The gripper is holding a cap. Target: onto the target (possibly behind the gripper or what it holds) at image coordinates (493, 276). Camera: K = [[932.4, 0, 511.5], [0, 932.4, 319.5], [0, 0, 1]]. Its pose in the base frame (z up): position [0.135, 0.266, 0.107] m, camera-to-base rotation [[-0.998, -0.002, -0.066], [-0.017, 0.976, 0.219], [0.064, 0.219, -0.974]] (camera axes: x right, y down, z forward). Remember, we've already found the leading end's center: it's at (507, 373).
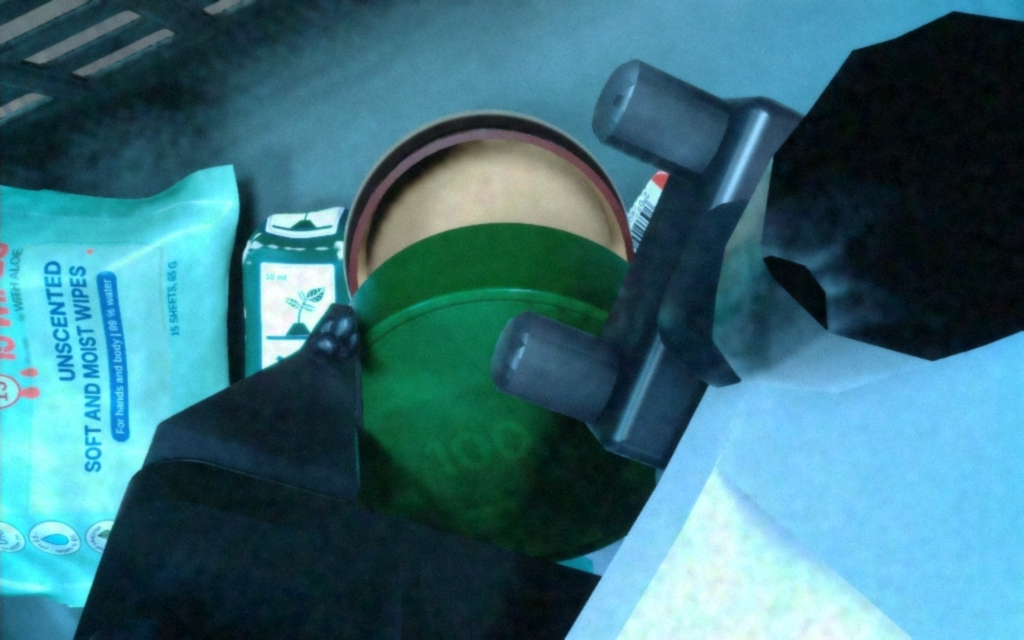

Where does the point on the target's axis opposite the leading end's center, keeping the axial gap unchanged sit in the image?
(496, 288)
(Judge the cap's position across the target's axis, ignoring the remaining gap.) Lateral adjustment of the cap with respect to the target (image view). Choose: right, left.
Left
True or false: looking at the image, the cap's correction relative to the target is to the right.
False
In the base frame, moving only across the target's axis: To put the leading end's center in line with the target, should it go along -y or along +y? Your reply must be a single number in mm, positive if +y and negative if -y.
-16.7
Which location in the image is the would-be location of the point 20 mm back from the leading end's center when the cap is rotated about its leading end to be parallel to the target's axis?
(514, 404)
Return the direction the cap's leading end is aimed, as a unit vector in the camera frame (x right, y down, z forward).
[0.02, -0.58, 0.82]
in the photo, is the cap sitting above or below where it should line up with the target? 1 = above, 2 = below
2
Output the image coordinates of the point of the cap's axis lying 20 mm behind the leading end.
(505, 443)
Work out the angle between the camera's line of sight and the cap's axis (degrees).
38 degrees
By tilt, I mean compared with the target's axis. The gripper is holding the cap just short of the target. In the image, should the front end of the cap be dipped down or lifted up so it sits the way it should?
down
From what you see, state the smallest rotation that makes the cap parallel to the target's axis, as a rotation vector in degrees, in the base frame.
[23, -4, 0]
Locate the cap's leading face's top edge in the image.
(505, 221)
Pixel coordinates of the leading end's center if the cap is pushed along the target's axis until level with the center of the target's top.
(503, 354)
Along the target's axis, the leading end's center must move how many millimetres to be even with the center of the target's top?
Unclear when looking along the axis: probably 6 to 26 mm. A side view would settle it.
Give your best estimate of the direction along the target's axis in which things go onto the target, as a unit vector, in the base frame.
[0.00, 0.00, -1.00]
